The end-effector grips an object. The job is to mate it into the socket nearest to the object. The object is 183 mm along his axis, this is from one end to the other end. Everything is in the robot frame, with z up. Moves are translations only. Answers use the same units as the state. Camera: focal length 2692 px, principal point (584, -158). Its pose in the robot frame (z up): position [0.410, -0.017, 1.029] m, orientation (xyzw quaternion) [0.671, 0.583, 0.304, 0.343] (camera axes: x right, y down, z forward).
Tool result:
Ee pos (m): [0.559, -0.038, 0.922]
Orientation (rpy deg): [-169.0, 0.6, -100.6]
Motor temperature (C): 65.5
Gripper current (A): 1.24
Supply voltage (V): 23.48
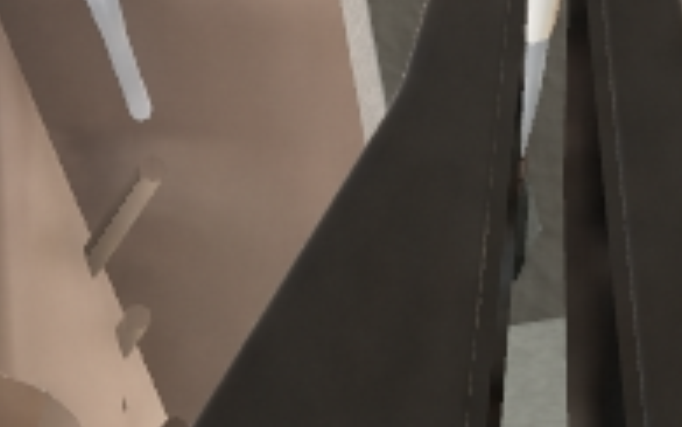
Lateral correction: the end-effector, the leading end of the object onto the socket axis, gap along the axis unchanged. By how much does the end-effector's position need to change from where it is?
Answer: [0.000, 0.000, 0.002]

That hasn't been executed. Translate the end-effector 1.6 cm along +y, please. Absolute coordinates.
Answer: [0.559, -0.022, 0.922]
